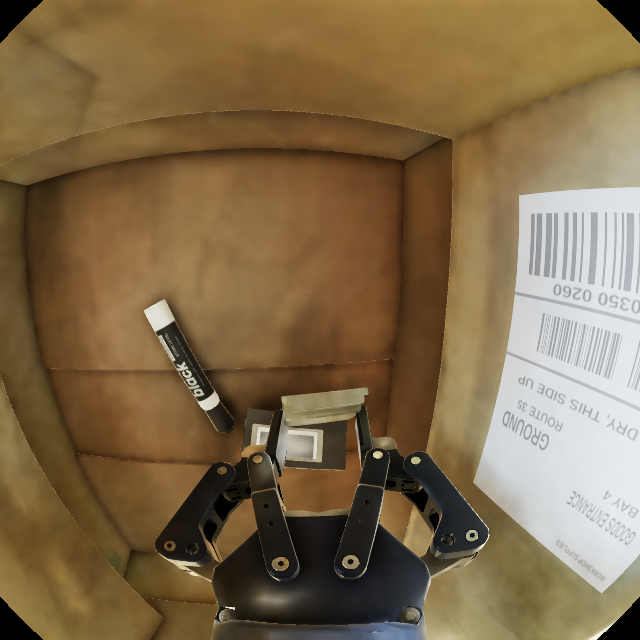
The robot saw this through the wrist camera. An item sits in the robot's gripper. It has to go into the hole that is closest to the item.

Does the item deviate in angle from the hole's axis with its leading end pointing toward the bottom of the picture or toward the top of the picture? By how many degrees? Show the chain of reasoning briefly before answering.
Leading end at (316, 408)
30 mm back along its center line: (325, 410)
If it were straight, that would be at (322, 396)
The difference has a component of 13.6 px toward the bottom of the picture
At about 1.77 px/mm, that's 13.6 / 1.77 = 7.7 mm
Its tail end leans asin(7.7 / 30) = 15° that way, so its leading end points toward the top of the picture
Answer: up, 15 degrees
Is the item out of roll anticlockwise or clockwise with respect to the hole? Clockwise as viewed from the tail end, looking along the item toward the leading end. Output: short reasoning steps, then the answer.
Across its leading end, its midline runs from (314, 393) to (317, 423)
Matched to the hole, that would run from (317, 393) to (314, 423)
So it's rolled about 11° anticlockwise
Answer: anticlockwise
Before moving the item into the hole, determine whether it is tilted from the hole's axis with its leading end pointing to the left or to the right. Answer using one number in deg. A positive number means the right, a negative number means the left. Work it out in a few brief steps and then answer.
Leading end at (316, 408)
30 mm back along its center line: (325, 410)
If it were straight, that would be at (322, 396)
The difference has a component of 3.0 px to the right
At about 1.84 px/mm, that's 3.0 / 1.84 = 1.6 mm
Its tail end leans asin(1.6 / 30) = 3° that way, so its leading end points to the left
Answer: -3
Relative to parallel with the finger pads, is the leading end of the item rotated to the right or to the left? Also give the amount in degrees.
left, 13 degrees
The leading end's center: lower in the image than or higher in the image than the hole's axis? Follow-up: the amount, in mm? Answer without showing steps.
higher, 19.7 mm
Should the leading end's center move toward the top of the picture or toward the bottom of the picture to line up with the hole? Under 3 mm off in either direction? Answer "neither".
down
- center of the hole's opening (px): (286, 443)
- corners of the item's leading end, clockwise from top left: (281, 396), (347, 389), (350, 418), (284, 426)
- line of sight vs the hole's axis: 6 degrees
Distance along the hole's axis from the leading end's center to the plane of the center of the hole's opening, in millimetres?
Can't tell exactly from nearly end-on: about 26 to 49 mm. A look from the side would settle it.
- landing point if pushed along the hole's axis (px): (311, 418)
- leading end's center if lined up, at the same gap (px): (287, 437)
